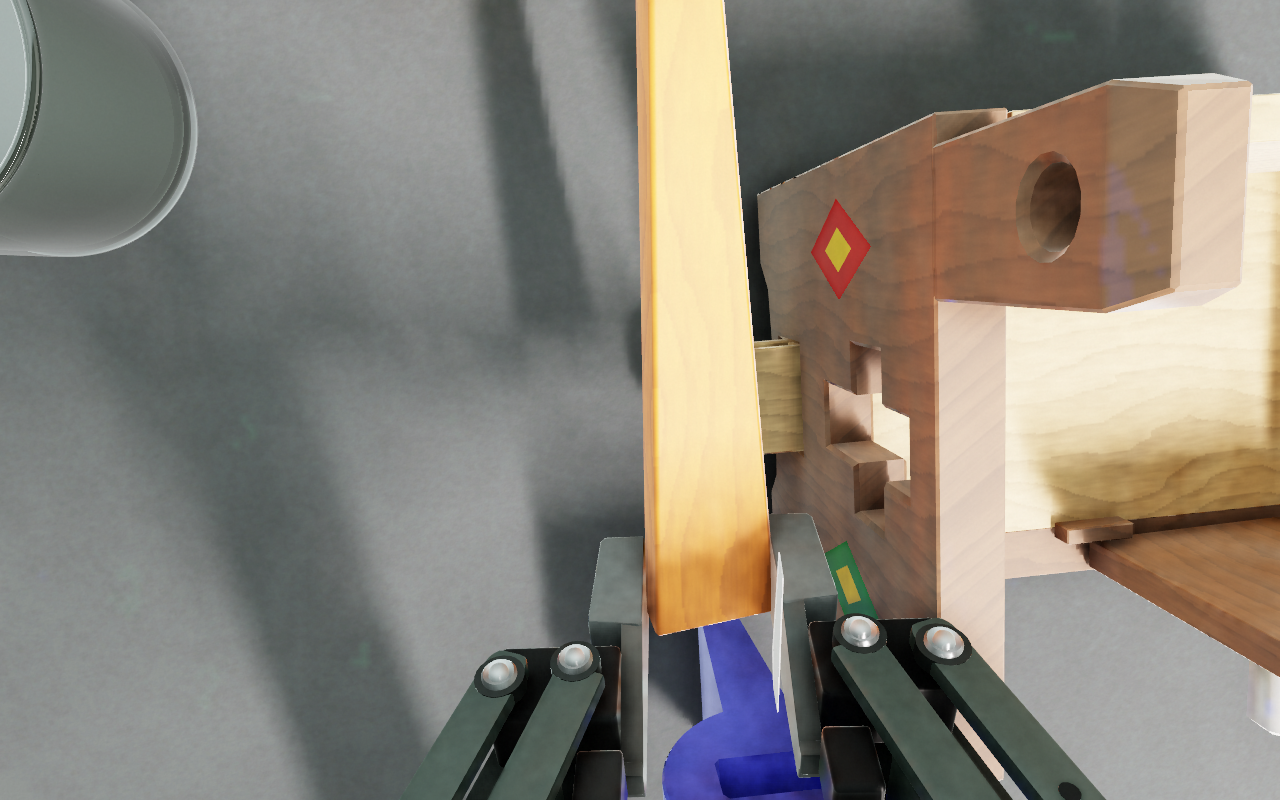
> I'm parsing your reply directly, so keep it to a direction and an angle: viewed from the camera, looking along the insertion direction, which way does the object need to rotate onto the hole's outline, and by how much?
clockwise 8°
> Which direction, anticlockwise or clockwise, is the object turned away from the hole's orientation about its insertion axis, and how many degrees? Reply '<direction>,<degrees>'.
anticlockwise,8
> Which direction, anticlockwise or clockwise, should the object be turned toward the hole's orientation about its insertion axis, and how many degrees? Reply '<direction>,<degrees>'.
clockwise,8
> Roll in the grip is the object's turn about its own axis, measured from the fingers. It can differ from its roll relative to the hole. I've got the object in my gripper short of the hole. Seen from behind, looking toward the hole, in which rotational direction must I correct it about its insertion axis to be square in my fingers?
Clockwise
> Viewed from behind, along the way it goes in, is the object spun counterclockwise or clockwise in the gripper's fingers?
counterclockwise
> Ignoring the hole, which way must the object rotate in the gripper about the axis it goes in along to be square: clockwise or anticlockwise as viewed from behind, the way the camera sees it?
clockwise
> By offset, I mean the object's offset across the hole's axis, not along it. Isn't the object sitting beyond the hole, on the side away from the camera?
No
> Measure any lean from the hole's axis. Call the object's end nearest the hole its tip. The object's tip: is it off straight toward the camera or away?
Away, by 12°.
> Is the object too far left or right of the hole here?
left
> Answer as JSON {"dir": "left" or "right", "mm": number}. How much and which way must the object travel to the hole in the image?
{"dir": "right", "mm": 11.4}
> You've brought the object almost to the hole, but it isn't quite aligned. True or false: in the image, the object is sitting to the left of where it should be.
True
